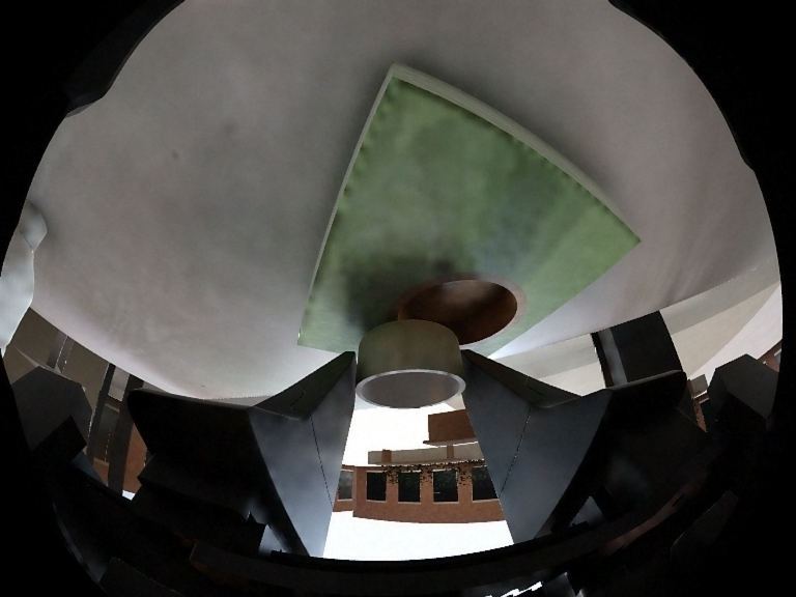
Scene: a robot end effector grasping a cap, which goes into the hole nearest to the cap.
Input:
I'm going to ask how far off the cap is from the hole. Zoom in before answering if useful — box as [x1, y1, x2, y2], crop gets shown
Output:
[260, 130, 630, 500]
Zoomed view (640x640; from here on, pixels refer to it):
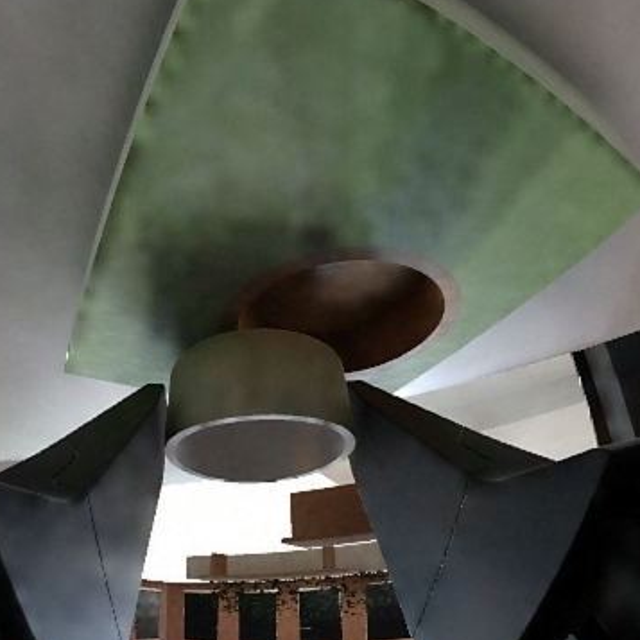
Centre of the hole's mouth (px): (342, 328)
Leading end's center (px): (257, 373)
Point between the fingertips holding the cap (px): (246, 405)
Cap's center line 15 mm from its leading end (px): (259, 435)
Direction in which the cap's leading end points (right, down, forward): [-0.01, -0.78, 0.63]
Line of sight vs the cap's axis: 60 degrees
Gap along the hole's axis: 0.11 cm
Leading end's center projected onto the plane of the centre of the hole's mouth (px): (257, 368)
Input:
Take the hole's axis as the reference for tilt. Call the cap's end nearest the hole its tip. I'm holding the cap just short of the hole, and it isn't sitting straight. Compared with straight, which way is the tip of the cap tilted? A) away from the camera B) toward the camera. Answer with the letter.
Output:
A
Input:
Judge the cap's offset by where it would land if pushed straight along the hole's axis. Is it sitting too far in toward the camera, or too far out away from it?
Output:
Too far out away from it
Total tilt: 3 degrees
